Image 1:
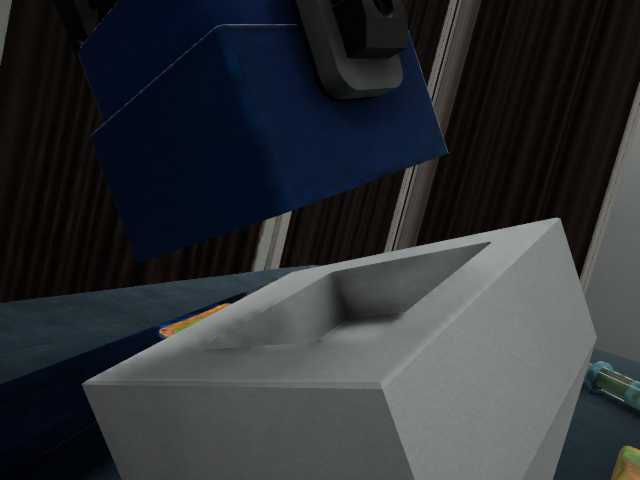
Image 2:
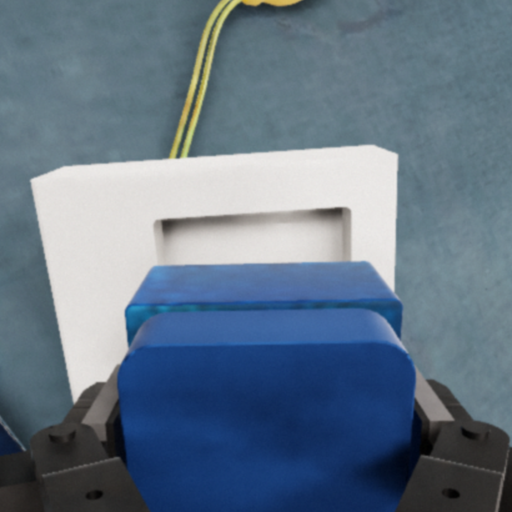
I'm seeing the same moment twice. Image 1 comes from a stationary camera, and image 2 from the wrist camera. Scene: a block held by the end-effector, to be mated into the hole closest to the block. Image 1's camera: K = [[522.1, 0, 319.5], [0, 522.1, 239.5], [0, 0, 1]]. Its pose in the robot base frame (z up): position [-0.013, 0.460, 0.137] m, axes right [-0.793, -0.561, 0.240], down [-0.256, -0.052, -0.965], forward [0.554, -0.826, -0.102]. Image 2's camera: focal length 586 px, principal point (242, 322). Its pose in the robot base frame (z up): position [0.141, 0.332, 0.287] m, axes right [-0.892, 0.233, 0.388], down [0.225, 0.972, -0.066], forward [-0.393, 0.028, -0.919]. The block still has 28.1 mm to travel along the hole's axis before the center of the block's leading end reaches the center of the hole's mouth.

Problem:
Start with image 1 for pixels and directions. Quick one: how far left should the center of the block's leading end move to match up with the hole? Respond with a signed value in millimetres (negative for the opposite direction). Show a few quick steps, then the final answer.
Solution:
Leading end at (292, 208), hole at (346, 294)
Gap along the axis ≈ 28.1 mm
Pushed straight in, it lands at (328, 306)
Its miss has a component of 20.7 px left
Scale that way ≈ 3.64 px/mm
Offset = 20.7 / 3.64 = 5.7 mm
=> -5.7
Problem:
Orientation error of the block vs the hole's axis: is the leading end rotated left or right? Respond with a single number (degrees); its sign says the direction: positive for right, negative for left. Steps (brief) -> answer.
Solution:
Leading end at (292, 208)
50 mm back along its center line: (227, 23)
If it were straight, that would be at (225, 22)
The difference has a component of 0.9 px right
At about 3.93 px/mm, that's 0.9 / 3.93 = 0.2 mm
Its back end leans asin(0.2 / 50) = 0° that way
=> 0
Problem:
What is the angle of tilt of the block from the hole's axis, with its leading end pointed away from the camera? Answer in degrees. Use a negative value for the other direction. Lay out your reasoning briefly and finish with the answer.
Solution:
Leading end at (292, 208)
50 mm back along its center line: (227, 23)
If it were straight, that would be at (225, 22)
The difference has a component of 1.4 px away from the camera
At about 1.37 px/mm, that's 1.4 / 1.37 = 1.0 mm
Its back end leans asin(1.0 / 50) = 1° that way, so its leading end points towards the camera
=> -1
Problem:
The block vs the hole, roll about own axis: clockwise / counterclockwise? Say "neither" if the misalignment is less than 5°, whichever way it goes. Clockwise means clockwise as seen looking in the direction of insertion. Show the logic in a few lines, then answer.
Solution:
Across its leading end, its midline runs from (195, 243) to (363, 182)
Matched to the hole, that would run from (198, 242) to (360, 183)
So it's rolled about 2° clockwise
=> neither
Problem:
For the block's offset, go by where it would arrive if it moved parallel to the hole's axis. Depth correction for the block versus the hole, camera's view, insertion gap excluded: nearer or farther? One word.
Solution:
farther
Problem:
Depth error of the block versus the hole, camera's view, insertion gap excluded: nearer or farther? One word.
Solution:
nearer
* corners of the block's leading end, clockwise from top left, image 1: (134, 264), (296, 205), (451, 152), (285, 213)
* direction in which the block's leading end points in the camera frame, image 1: [0.33, 0.94, 0.08]
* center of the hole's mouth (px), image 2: (257, 306)
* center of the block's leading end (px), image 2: (262, 366)
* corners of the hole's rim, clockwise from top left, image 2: (152, 219), (351, 206), (351, 385), (173, 395)
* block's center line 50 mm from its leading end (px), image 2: (266, 461)
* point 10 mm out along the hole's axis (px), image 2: (257, 317)
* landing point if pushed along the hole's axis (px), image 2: (259, 330)
